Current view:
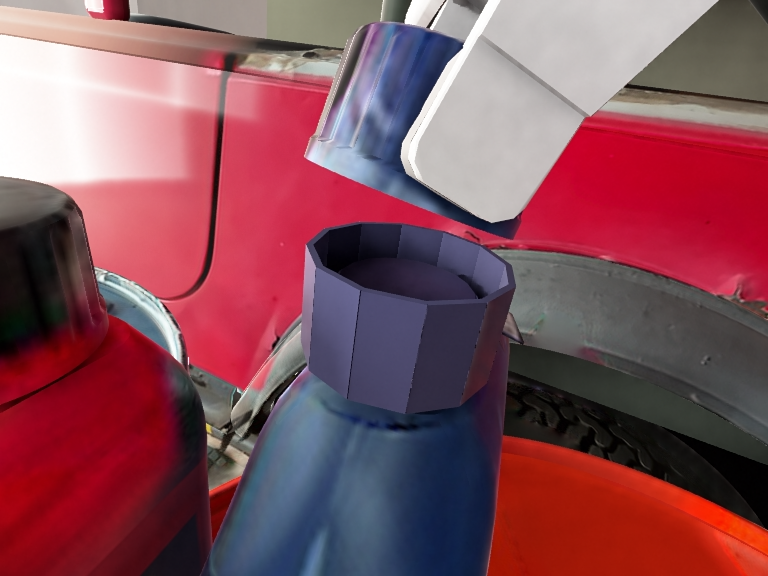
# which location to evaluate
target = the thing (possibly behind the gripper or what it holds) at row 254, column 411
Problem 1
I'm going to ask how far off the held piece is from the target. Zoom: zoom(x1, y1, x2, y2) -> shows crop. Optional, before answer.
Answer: zoom(210, 30, 660, 480)
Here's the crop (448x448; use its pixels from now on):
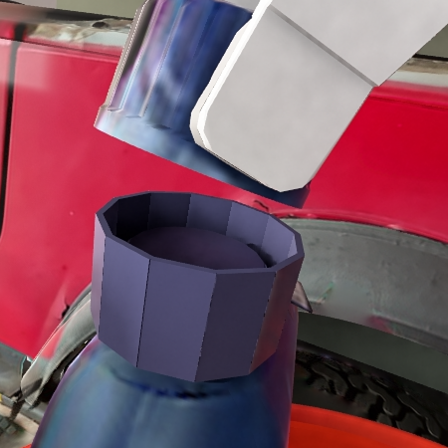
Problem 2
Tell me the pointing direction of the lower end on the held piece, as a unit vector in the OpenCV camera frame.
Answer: [-0.36, 0.90, 0.25]
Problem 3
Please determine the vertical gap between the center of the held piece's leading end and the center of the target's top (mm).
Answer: 8.6
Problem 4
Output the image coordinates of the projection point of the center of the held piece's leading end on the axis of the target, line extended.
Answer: (208, 183)
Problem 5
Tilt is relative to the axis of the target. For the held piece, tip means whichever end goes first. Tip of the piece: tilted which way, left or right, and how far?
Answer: 12° to the left
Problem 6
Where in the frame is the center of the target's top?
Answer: (200, 223)
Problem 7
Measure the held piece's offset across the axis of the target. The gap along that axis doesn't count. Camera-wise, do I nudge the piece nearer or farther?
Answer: nearer
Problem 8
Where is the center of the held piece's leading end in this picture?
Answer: (198, 166)
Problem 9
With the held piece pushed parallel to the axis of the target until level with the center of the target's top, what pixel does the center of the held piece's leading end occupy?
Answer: (192, 203)
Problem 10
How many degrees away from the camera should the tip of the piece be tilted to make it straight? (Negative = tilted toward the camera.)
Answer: 11°
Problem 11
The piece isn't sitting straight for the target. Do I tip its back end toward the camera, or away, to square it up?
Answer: Toward
